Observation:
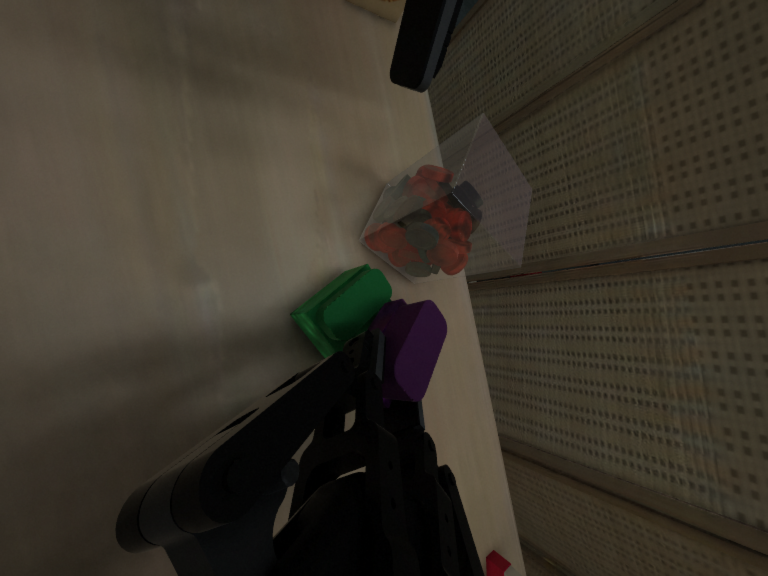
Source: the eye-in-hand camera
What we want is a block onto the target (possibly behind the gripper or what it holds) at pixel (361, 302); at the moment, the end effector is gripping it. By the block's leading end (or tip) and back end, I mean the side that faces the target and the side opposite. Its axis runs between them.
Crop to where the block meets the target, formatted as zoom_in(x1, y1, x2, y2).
zoom_in(180, 210, 500, 530)
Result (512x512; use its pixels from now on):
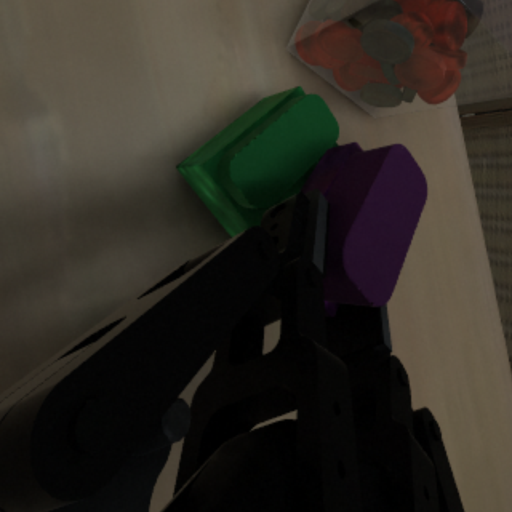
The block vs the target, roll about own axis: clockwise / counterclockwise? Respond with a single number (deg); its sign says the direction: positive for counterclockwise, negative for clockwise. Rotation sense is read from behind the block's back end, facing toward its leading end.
4.5
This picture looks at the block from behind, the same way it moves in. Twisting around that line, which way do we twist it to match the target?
Clockwise.
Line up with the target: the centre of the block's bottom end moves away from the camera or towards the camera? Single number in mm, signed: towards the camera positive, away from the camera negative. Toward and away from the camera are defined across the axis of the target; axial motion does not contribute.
9.5
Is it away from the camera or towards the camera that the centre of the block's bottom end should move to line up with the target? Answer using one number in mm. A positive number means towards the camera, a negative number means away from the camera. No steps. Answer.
9.5
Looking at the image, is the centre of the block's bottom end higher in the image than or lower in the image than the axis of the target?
lower
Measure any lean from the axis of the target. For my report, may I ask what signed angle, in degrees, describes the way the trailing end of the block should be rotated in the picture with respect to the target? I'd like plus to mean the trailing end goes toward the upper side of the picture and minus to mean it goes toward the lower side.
-8.4°
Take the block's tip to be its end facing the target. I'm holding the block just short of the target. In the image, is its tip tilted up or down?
Down
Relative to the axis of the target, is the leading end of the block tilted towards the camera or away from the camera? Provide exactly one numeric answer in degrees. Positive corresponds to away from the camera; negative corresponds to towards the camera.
-9.0
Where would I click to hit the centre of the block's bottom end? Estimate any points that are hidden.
(315,223)
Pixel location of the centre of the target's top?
(290,148)
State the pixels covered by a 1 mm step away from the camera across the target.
2.0
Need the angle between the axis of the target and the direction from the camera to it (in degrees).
31.3°
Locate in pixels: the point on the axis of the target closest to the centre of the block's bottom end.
(300,146)
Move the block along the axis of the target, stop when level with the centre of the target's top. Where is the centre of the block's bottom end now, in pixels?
(305,221)
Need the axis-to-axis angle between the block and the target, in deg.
12.3°
